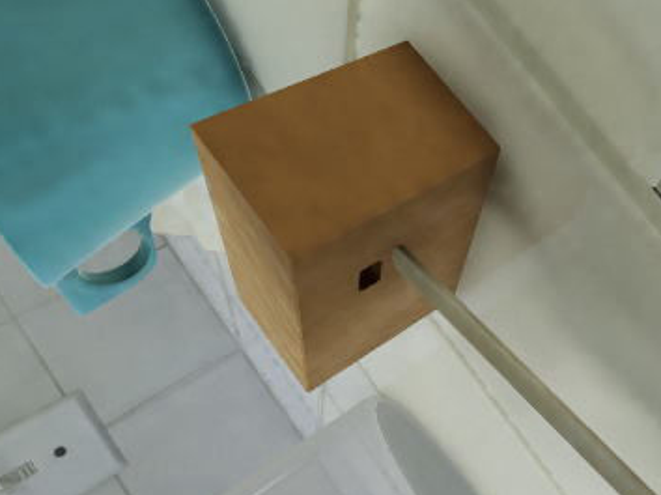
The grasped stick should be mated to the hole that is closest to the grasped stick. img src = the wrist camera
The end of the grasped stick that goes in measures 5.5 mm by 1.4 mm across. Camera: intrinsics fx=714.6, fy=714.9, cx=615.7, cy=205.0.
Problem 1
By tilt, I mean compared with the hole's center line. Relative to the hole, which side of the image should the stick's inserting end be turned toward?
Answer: Right
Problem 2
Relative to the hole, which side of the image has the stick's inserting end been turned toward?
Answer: Left
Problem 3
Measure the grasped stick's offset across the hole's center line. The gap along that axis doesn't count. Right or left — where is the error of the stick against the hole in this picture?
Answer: Right
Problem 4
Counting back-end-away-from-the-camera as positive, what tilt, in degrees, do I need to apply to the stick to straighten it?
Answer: 12.4 degrees
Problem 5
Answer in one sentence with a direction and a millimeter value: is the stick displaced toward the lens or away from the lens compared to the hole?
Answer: It is displaced 4.0 mm toward the lens.
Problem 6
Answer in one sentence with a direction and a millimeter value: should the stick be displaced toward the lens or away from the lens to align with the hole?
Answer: It should be displaced 4.0 mm away from the lens.
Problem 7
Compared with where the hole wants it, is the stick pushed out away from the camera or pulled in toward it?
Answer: Pulled in
